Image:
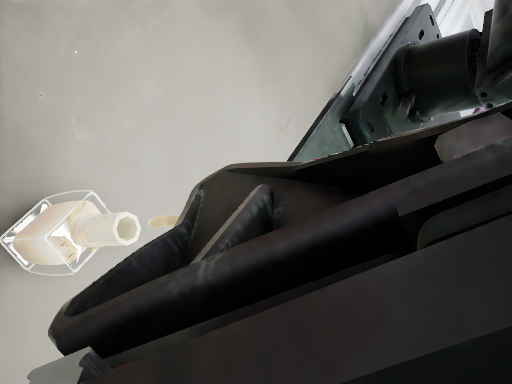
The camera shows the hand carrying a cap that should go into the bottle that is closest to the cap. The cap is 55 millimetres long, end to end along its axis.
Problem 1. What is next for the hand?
Move the cap 1.6 mm toward the bottom of the picture and 3.4 mm to the near side. Then guide it straight in.
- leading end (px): [150, 222]
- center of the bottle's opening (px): [127, 228]
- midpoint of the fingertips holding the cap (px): [266, 192]
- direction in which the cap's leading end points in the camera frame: [-0.73, 0.08, 0.68]
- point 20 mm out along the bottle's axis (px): [165, 226]
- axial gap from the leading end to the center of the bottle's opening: 8.4 mm
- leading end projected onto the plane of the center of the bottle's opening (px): [135, 223]
